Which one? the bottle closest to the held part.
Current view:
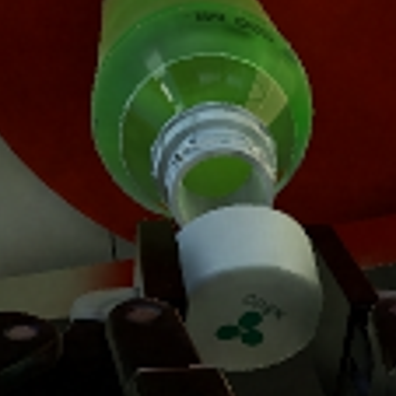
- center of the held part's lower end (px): (237, 259)
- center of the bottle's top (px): (222, 197)
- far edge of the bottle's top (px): (232, 243)
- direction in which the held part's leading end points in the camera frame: [0.01, -0.62, 0.78]
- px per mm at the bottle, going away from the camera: 3.9
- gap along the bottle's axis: 30.0 mm
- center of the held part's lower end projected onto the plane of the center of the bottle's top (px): (223, 196)
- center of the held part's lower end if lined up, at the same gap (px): (236, 259)
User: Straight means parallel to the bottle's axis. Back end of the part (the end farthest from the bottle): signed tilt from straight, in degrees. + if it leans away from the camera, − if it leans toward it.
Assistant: 14°
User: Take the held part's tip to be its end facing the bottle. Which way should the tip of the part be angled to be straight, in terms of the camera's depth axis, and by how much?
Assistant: Away from the camera, 14°
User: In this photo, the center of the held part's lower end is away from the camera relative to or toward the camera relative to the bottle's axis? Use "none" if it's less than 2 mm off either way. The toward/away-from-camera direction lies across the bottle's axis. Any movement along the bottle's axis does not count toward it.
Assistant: none
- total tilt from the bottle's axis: 14°
